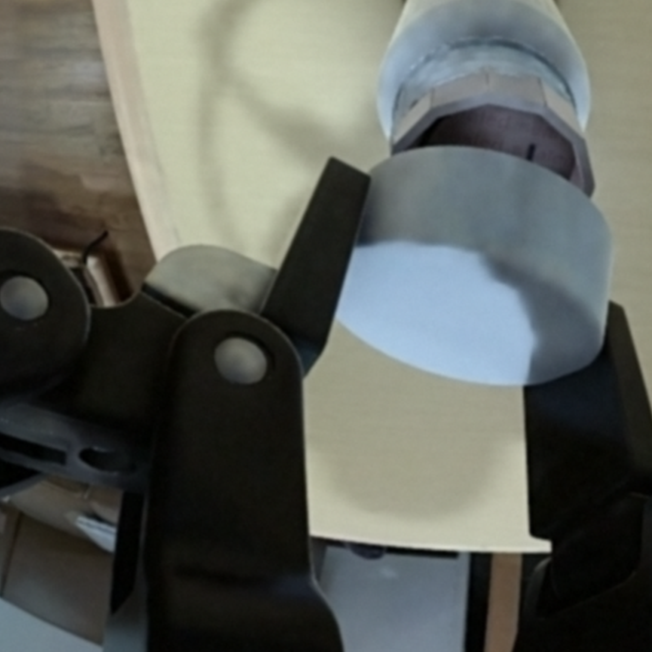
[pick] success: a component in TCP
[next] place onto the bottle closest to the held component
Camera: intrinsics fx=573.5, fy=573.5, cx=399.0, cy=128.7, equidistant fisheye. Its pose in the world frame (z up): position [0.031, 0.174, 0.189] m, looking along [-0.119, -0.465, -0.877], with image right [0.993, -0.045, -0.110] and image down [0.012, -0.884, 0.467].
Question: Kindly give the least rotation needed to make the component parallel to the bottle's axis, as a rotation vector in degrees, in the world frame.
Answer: [-16, 12, 0]

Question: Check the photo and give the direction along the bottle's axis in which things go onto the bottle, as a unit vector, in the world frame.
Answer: [0.00, 0.00, -1.00]

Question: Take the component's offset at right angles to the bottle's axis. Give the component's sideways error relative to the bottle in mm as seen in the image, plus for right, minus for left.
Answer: -2.1 mm

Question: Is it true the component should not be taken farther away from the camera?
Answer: Yes

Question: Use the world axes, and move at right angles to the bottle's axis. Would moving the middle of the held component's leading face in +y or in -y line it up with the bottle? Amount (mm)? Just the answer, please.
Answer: +y, 2.3 mm

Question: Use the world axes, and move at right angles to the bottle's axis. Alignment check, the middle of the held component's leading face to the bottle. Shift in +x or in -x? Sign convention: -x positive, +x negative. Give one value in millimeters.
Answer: -1.9

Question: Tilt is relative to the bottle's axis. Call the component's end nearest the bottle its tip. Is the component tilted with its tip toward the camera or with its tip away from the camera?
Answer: It's tilted 16° with its tip toward the camera.

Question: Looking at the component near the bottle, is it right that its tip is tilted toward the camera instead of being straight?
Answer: Yes

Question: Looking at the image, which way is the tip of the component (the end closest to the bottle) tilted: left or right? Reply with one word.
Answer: right
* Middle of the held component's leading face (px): (479, 239)
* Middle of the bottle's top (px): (490, 190)
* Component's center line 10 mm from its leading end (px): (465, 290)
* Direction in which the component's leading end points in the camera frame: [0.30, -0.68, 0.67]
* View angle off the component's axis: 56°
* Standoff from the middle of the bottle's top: 11.3 mm
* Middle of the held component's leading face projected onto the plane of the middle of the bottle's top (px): (479, 200)
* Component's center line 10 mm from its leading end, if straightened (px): (479, 280)
